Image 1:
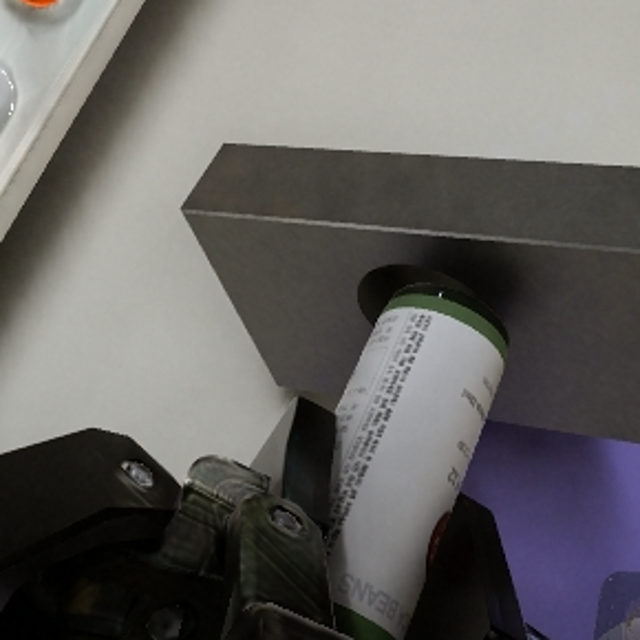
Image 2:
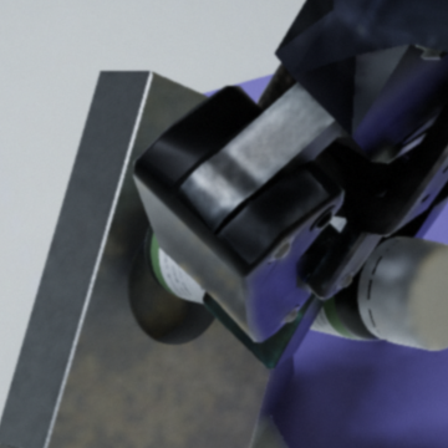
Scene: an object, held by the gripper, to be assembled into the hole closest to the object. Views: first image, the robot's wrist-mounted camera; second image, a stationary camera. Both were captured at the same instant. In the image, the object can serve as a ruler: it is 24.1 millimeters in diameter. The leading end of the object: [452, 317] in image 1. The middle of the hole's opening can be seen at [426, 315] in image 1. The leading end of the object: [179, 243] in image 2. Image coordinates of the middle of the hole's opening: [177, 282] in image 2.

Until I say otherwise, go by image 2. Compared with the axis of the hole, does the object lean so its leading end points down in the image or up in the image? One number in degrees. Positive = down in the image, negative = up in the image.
-4

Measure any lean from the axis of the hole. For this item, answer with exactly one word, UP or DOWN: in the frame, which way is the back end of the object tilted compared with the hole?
DOWN

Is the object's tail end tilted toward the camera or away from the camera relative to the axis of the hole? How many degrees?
away, 4°

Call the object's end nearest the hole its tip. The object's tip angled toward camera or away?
toward

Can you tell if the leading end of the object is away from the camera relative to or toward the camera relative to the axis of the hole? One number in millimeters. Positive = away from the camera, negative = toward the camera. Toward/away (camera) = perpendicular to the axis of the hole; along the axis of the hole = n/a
-4.2

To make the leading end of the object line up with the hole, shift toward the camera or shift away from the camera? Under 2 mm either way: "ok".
away

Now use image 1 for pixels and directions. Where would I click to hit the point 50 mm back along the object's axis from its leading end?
[344, 575]

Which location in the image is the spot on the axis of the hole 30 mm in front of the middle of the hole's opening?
[370, 446]

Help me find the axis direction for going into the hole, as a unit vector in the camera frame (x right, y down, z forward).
[0.31, -0.74, 0.59]

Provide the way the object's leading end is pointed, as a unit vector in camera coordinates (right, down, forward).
[0.35, -0.79, 0.51]

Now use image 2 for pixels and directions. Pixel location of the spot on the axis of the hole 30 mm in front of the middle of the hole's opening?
[263, 293]

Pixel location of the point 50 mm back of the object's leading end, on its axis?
[339, 276]

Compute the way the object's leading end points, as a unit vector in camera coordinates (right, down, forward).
[-0.62, -0.14, 0.78]

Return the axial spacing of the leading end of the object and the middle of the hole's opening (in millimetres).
4.3 mm

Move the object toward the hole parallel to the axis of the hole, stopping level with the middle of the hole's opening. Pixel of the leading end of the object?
[167, 241]

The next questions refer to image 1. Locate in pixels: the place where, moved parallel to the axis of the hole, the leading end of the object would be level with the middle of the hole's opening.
[459, 299]

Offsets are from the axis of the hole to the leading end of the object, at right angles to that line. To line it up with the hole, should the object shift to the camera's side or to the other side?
the other side

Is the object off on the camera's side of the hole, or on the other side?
the camera's side
